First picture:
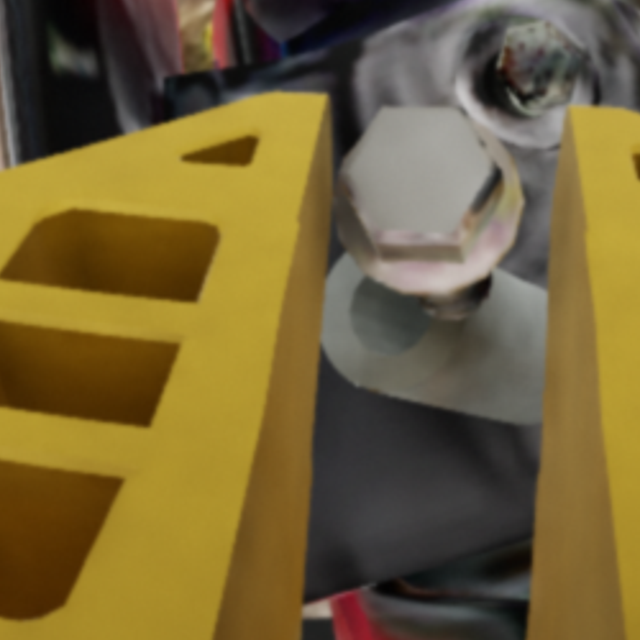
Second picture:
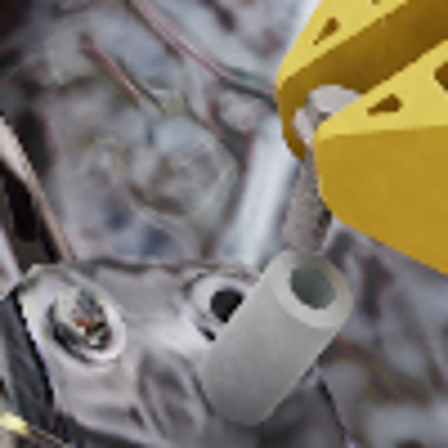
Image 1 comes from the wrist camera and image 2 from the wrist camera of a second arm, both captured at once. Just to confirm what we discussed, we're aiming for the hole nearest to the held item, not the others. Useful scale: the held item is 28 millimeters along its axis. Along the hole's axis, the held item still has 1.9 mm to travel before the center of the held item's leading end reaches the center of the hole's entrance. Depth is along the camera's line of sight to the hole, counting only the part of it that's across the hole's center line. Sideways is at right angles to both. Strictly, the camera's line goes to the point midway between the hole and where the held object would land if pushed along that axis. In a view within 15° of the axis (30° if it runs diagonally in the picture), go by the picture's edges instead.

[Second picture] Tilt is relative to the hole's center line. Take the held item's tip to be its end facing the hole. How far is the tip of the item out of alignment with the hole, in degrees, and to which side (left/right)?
16 degrees, right

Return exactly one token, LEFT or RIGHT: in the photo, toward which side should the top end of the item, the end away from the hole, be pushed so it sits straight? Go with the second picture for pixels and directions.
RIGHT

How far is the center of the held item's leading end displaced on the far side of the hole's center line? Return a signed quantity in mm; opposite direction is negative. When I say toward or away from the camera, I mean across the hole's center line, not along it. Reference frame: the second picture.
4.4

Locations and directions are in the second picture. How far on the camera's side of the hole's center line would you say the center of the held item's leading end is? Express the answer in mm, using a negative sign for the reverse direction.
-4.4

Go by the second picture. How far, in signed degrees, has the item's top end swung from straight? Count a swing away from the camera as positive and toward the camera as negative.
+14°

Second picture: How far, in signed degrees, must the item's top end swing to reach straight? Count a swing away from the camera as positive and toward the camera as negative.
-14°
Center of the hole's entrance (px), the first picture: [390, 309]
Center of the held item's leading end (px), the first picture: [451, 283]
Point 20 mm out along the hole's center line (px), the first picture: [269, 263]
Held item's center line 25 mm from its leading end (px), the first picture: [425, 187]
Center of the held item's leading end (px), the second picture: [301, 244]
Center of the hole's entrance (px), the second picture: [311, 287]
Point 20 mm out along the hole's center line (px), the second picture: [362, 220]
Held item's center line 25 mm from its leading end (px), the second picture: [341, 114]
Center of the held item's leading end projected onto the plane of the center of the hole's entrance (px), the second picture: [297, 250]
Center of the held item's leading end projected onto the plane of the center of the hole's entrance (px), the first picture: [461, 287]

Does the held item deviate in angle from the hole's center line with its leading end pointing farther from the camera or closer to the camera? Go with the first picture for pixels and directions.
Farther

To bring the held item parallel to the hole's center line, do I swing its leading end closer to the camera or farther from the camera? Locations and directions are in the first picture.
Closer
